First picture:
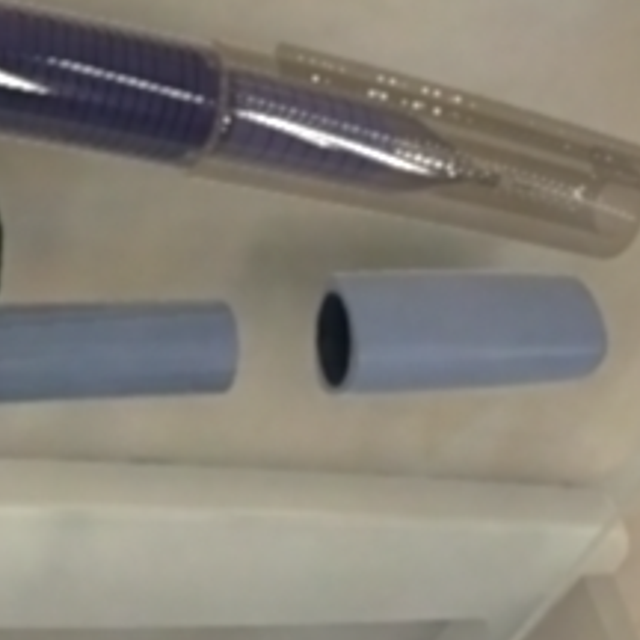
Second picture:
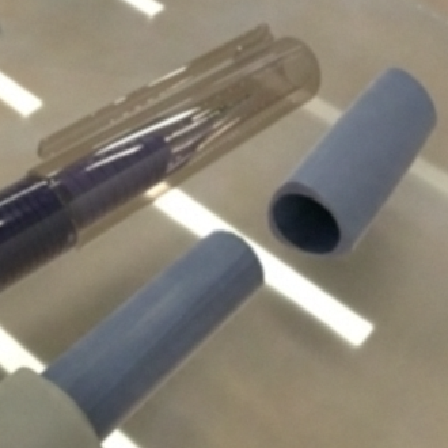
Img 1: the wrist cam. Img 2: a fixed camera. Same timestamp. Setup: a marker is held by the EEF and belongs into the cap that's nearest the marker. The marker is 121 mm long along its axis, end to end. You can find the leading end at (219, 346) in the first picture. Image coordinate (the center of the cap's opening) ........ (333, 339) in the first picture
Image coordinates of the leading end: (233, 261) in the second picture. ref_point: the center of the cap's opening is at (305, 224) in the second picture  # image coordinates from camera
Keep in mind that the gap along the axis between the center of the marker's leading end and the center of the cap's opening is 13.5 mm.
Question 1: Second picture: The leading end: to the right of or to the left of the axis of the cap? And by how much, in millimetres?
Left, 4.0 mm
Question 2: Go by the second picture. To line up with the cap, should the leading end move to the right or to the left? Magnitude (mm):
Right, 4.0 mm
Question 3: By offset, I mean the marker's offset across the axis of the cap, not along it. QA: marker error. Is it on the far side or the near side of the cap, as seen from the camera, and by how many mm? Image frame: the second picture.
Near side, 2.7 mm
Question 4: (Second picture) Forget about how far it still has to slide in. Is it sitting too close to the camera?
Yes
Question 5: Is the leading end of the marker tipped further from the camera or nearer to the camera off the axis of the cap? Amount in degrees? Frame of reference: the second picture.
Further, 3°
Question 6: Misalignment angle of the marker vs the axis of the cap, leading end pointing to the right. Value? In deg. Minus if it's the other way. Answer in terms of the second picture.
+7
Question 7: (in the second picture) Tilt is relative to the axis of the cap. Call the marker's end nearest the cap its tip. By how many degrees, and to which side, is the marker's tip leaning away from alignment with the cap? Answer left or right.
7 degrees, right
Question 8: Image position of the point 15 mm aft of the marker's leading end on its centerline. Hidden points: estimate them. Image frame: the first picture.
(68, 351)
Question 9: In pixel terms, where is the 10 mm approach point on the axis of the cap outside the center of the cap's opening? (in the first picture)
(240, 343)
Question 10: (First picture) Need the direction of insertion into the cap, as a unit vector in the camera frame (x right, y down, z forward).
[0.99, -0.05, 0.12]
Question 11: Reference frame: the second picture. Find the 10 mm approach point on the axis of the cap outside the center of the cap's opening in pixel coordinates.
(266, 273)
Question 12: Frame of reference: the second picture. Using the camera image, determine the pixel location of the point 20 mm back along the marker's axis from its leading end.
(116, 367)
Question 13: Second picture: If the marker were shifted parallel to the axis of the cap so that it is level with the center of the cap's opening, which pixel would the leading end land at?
(289, 194)
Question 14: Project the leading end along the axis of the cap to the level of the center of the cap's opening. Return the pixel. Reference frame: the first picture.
(350, 341)
